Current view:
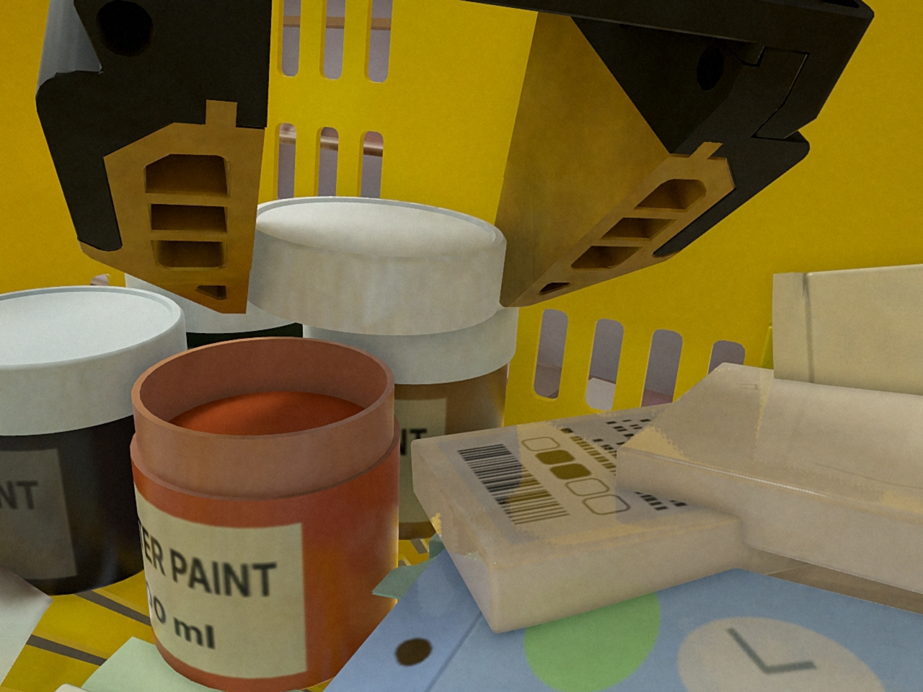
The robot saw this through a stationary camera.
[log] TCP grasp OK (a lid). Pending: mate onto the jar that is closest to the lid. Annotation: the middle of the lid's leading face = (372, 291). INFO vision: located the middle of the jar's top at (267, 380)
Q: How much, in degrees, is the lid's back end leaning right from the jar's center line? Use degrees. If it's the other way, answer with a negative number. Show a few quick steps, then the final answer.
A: Leading end at (372, 291)
10 mm back along its center line: (375, 246)
If it were straight, that would be at (372, 245)
The difference has a component of 2.9 px right
At about 4.79 px/mm, that's 2.9 / 4.79 = 0.6 mm
Its back end leans asin(0.6 / 10) = 3° that way, so its leading end points left
=> 3
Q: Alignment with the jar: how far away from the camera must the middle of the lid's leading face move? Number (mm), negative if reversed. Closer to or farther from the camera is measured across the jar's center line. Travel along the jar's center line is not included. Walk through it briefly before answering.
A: Leading end at (372, 291), jar at (267, 380)
Gap along the axis ≈ 11.5 mm
Pushed straight on, it lands at (372, 342)
Its miss has a component of 35.7 px farther from the camera
Scale that way ≈ 1.81 px/mm
Offset = 35.7 / 1.81 = 19.7 mm
=> -19.7
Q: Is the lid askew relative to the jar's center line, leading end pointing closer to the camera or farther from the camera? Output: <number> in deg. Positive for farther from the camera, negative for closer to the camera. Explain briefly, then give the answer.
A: Leading end at (372, 291)
10 mm back along its center line: (375, 246)
If it were straight, that would be at (372, 245)
The difference has a component of 0.2 px closer to the camera
At about 1.18 px/mm, that's 0.2 / 1.18 = 0.2 mm
Its back end leans asin(0.2 / 10) = 1° that way, so its leading end points farther from the camera
=> 1
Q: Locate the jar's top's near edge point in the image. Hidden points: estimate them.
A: (258, 439)
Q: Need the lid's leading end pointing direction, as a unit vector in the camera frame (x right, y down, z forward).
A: [-0.10, 0.93, 0.36]
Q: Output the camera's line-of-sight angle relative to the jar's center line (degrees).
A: 67°
